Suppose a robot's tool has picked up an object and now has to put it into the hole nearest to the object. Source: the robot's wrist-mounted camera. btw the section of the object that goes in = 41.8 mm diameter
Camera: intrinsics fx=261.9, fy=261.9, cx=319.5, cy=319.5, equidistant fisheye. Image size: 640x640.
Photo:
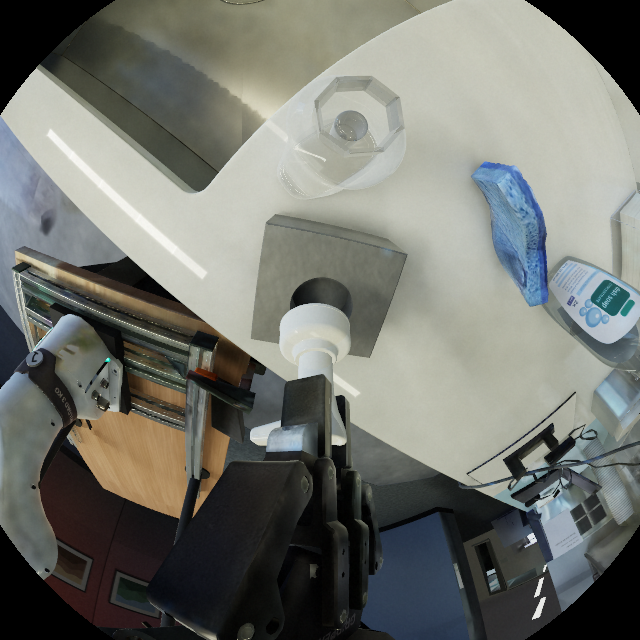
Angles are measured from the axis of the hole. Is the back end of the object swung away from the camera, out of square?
Yes
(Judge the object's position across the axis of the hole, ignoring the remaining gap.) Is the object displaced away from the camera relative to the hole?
Yes
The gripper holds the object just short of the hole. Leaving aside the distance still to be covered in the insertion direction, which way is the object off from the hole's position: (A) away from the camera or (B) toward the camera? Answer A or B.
A
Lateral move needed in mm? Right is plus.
5.1 mm
